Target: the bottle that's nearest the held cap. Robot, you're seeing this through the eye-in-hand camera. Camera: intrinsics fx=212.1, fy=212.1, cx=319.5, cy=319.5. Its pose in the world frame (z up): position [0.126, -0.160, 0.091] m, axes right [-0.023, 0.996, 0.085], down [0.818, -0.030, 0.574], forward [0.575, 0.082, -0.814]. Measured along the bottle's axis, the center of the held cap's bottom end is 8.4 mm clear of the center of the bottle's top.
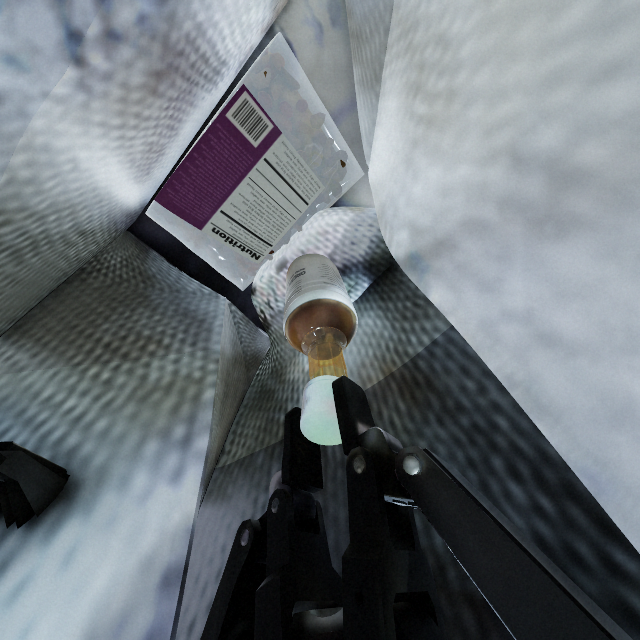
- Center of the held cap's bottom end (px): (327, 393)
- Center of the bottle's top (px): (329, 378)
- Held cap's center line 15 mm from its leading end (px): (328, 414)
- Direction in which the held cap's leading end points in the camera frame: [0.00, -0.50, 0.87]
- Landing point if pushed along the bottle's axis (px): (325, 382)

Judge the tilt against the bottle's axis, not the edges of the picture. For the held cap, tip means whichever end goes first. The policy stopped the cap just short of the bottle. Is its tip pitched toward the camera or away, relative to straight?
Its tip is pitched away from the camera.

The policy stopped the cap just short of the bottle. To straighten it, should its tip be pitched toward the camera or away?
Its tip should be pitched toward the camera.

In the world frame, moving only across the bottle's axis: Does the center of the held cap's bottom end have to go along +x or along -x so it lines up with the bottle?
-x

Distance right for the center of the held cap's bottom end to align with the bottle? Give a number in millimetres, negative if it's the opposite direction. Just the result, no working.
2

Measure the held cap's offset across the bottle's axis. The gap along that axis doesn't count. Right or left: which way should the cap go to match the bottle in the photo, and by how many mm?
Right, 2 mm

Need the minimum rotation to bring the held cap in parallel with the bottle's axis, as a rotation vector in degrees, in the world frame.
[-5, 5, 0]

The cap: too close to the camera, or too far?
Too far

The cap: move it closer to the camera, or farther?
Closer

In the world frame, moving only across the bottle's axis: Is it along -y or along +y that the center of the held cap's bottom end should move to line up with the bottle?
+y

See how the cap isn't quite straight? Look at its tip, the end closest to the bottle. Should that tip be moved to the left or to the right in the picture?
Left

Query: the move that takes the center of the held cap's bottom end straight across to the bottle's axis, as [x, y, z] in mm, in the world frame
[-4.1, 1.9, 0.0]

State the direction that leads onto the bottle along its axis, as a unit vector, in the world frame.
[0.00, 0.00, -1.00]
